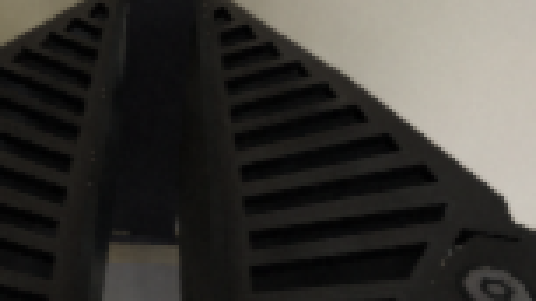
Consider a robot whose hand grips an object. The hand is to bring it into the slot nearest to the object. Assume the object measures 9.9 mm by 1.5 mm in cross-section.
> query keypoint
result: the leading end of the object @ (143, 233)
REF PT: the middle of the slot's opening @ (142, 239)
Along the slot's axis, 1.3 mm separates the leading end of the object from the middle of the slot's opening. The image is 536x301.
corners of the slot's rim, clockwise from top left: (107, 233), (177, 236), (177, 245), (106, 241)
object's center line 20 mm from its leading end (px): (152, 109)
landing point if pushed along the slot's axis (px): (143, 240)
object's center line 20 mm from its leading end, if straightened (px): (151, 112)

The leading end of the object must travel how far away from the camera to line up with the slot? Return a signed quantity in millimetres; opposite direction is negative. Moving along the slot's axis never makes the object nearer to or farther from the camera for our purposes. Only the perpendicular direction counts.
0.4

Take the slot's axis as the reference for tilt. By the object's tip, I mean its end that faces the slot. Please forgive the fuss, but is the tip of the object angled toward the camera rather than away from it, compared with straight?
Yes

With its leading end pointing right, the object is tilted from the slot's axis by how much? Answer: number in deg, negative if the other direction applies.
0

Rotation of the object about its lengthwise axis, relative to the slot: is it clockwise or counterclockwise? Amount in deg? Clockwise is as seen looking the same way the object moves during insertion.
clockwise, 11°
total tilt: 4°
